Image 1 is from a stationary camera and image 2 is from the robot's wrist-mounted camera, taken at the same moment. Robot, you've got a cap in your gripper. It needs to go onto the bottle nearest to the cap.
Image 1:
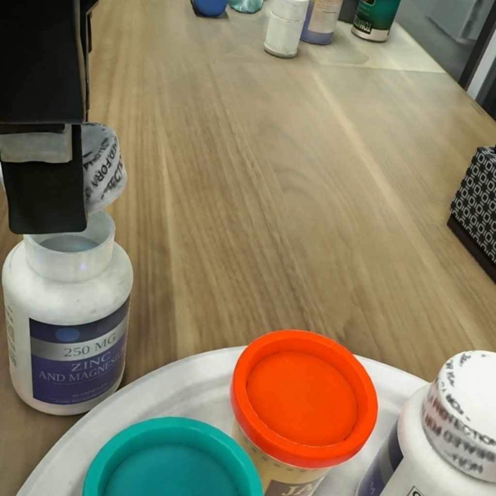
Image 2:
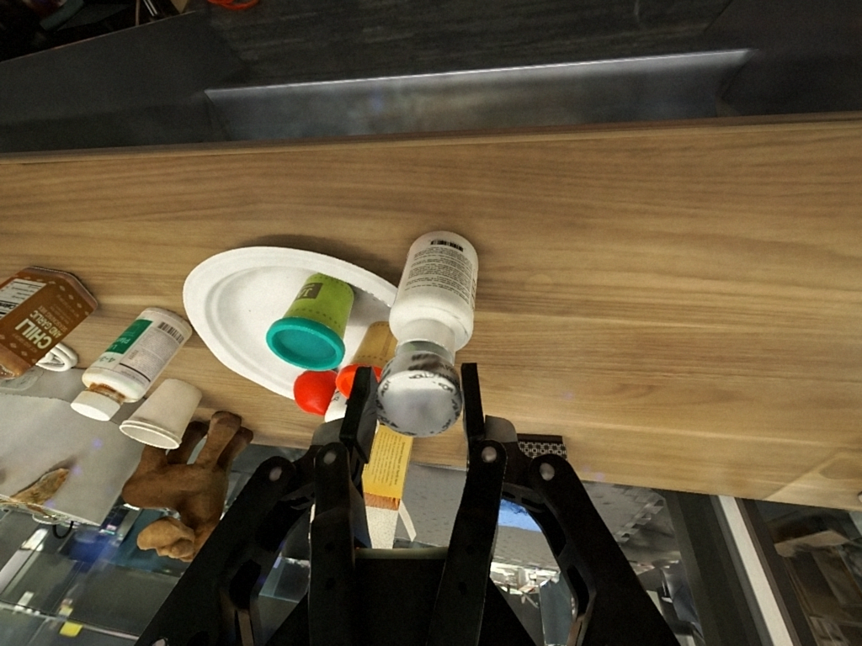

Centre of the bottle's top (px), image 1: (69, 225)
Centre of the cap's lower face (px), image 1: (72, 194)
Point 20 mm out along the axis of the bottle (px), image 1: (70, 177)
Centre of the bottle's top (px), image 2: (424, 358)
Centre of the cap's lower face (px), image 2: (420, 381)
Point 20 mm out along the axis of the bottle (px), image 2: (417, 392)
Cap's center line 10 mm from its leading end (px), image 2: (418, 395)
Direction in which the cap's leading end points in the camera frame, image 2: [0.03, -0.50, 0.87]
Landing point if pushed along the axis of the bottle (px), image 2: (424, 358)
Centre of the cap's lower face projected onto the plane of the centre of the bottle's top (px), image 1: (71, 225)

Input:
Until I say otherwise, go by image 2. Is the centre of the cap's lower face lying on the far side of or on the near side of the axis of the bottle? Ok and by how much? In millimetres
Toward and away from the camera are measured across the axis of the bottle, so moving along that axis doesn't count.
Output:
1 mm to the far side

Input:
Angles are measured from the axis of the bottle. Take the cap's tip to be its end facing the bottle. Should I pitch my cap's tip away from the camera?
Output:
No.

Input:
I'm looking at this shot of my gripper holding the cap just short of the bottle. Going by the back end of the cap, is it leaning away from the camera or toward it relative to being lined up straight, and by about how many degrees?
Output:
Toward the camera, 19°

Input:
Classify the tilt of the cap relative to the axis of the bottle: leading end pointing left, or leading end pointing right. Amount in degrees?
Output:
3° left

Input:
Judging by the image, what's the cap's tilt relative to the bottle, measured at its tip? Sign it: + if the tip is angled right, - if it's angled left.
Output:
-3°

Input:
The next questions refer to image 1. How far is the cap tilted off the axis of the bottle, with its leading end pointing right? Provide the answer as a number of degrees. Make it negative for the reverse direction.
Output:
+18

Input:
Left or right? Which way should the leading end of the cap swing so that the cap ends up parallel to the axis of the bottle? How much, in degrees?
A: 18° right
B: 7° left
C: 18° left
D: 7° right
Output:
C

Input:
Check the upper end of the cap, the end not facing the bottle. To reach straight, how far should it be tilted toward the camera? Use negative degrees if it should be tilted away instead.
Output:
8°
